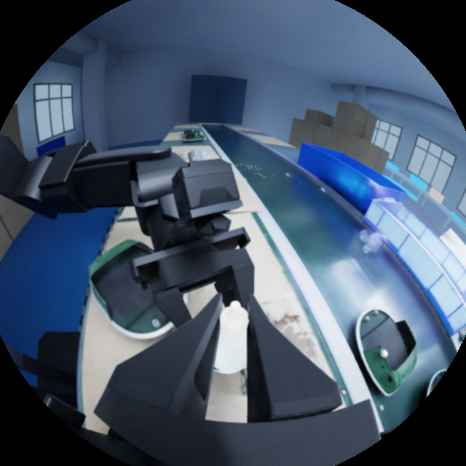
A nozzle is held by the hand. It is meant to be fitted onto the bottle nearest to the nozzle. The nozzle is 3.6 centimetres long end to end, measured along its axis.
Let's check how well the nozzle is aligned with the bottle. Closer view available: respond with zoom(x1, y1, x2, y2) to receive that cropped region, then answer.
zoom(190, 280, 290, 380)
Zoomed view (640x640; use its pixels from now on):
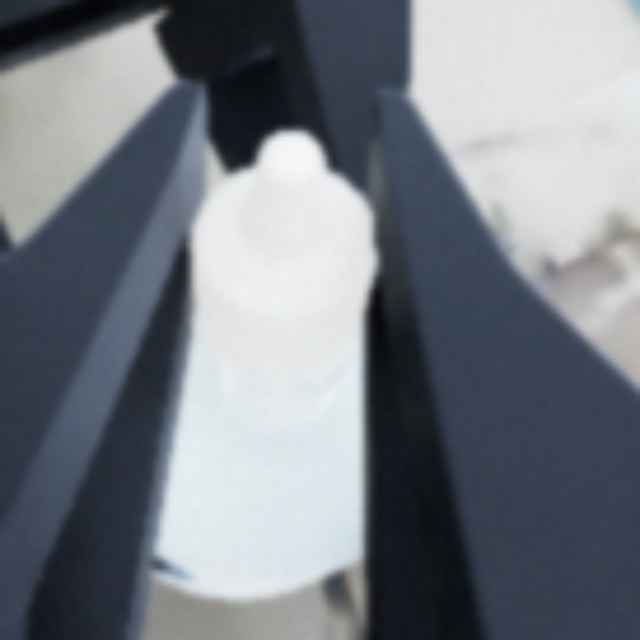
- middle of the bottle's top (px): (293, 340)
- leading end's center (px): (280, 306)
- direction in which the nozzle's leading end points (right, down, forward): [0.00, 0.77, 0.64]
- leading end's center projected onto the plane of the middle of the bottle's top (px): (278, 312)
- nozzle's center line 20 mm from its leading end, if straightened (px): (304, 232)
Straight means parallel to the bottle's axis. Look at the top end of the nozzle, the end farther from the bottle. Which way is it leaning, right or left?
Left
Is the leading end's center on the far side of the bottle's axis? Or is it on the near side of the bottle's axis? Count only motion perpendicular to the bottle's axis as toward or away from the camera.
far side
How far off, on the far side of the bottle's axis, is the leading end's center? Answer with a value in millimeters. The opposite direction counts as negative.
2
